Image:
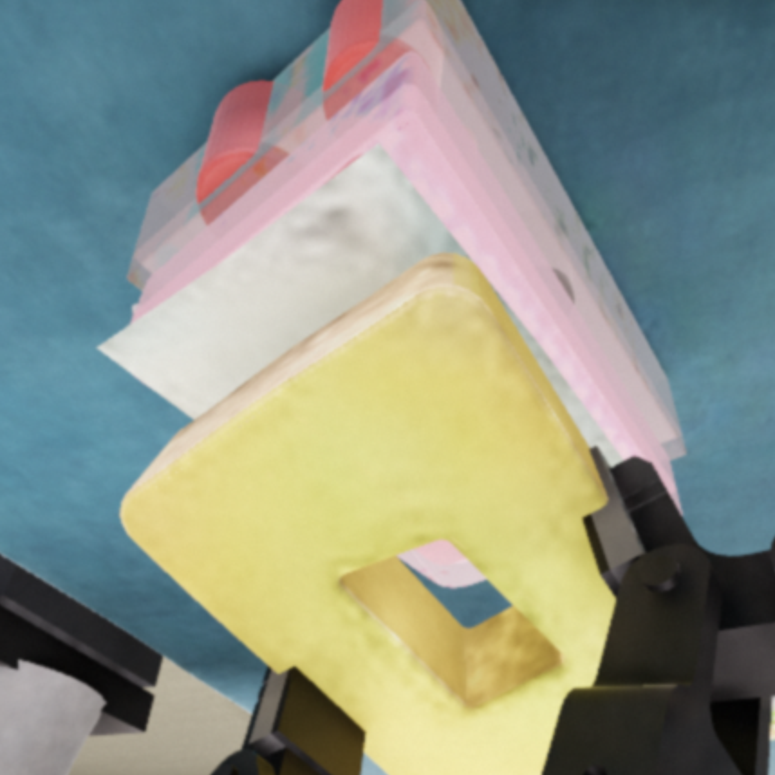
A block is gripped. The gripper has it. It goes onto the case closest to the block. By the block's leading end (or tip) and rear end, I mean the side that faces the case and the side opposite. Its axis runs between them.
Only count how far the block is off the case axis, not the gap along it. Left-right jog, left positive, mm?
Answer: 6 mm

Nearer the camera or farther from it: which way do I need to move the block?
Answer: Nearer the camera.

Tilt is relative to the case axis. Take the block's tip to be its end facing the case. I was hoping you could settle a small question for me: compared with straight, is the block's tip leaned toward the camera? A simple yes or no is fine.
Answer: No

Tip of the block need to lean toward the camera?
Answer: Yes
